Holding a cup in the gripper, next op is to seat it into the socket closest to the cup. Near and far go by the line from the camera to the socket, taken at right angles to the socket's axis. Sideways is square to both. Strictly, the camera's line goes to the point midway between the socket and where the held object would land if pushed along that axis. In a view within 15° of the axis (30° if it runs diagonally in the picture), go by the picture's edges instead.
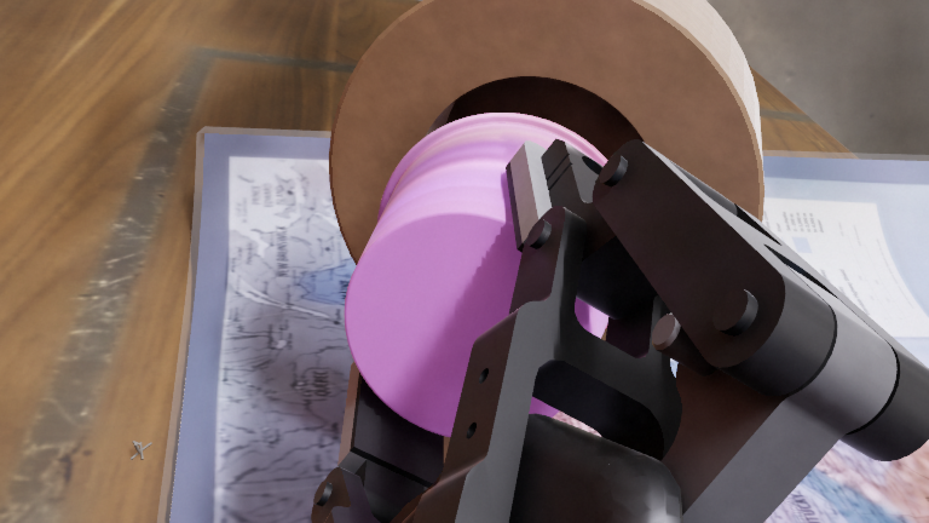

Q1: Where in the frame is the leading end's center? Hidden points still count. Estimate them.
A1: (506, 241)
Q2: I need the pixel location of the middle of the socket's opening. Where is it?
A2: (533, 200)
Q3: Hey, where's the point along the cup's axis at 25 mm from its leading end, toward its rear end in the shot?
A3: (489, 278)
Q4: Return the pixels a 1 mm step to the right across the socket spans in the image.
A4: 3.7
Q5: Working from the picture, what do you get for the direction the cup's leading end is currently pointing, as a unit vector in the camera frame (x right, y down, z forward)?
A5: [0.20, -0.36, 0.91]
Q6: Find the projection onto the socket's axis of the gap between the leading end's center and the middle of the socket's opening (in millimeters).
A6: 20.0
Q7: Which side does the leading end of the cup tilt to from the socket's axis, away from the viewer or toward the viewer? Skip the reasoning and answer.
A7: Away
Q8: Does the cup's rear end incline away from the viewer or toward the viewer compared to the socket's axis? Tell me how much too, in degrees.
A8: 6° toward
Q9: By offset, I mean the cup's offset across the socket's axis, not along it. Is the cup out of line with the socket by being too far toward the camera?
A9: No
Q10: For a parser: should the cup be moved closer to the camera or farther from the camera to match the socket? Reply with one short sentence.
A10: It should be moved closer to the camera.
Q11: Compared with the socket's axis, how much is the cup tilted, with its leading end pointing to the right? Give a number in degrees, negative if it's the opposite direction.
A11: -1
